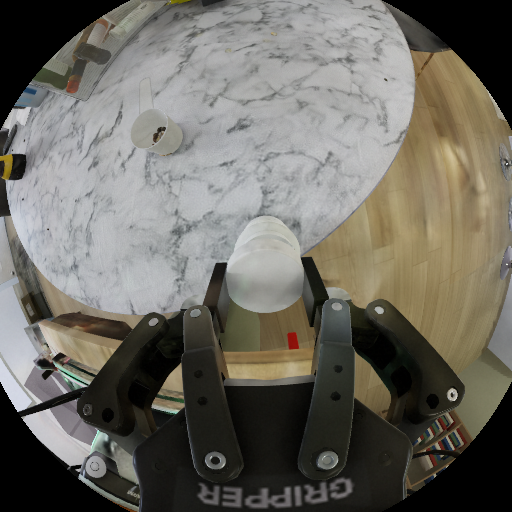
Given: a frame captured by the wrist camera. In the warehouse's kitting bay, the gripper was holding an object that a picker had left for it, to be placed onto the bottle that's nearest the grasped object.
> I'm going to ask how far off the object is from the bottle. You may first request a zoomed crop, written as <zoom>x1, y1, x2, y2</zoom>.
<zoom>200, 210, 320, 330</zoom>
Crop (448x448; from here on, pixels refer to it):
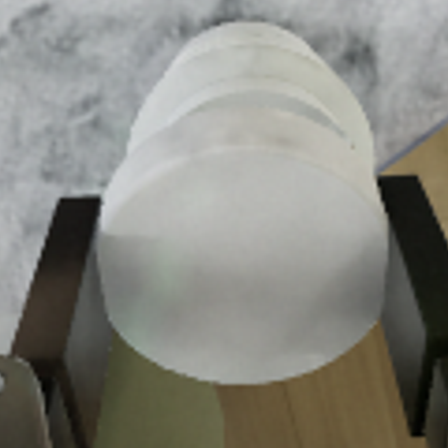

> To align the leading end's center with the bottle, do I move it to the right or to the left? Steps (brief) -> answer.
Leading end at (242, 233), bottle at (254, 203)
Gap along the axis ≈ 10.6 mm
Pushed straight on, it lands at (242, 212)
Its miss has a component of 12.8 px to the left
Scale that way ≈ 5.61 px/mm
Offset = 12.8 / 5.61 = 2.3 mm
=> right

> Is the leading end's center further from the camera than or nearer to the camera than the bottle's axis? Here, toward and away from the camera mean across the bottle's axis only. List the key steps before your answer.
Leading end at (242, 233), bottle at (254, 203)
Gap along the axis ≈ 10.6 mm
Pushed straight on, it lands at (242, 212)
Its miss has a component of 8.6 px further from the camera
Scale that way ≈ 5.31 px/mm
Offset = 8.6 / 5.31 = 1.6 mm
=> further

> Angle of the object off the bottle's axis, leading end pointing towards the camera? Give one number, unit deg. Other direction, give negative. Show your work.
If it were straight, the object would be seen about 21° from end-on
It's seen about 36° from end-on
Its back end leans 36 - 21 = 15° further from the camera, so its leading end points nearer to the camera
=> 15
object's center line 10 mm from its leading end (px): (243, 271)
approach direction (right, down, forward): [0.03, -0.27, 0.96]
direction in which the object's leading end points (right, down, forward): [0.02, -0.52, 0.86]
